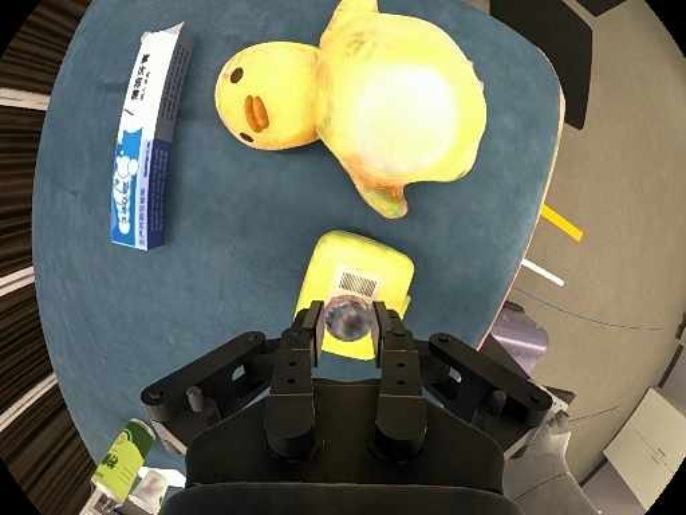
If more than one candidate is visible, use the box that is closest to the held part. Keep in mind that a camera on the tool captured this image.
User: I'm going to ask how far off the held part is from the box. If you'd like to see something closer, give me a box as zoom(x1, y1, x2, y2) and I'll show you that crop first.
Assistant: zoom(230, 180, 430, 380)
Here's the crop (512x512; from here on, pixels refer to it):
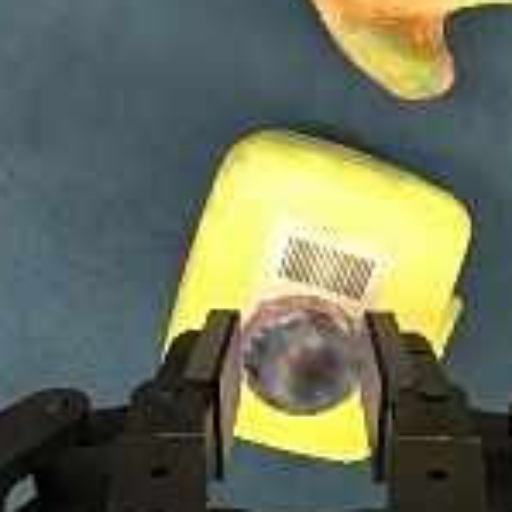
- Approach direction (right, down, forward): [0.01, -0.24, 0.97]
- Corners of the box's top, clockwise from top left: [244, 163], [458, 233], [363, 455], [171, 400]
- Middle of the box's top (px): [309, 322]
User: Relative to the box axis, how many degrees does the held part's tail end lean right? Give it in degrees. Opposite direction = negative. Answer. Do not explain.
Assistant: -1
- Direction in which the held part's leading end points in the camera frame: [0.03, -0.30, 0.95]
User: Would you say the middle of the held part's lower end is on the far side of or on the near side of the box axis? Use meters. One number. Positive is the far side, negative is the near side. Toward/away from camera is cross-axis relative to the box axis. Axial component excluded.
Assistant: -0.0063
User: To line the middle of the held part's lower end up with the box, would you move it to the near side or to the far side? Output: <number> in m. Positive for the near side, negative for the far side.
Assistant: -0.0063
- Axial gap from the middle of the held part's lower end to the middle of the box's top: 0.0291 m
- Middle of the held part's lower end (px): [300, 348]
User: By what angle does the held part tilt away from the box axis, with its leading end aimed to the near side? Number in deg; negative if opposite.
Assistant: 4
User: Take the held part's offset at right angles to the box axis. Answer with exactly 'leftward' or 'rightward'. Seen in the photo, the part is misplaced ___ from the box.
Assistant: leftward
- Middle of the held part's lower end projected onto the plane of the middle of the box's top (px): [300, 301]
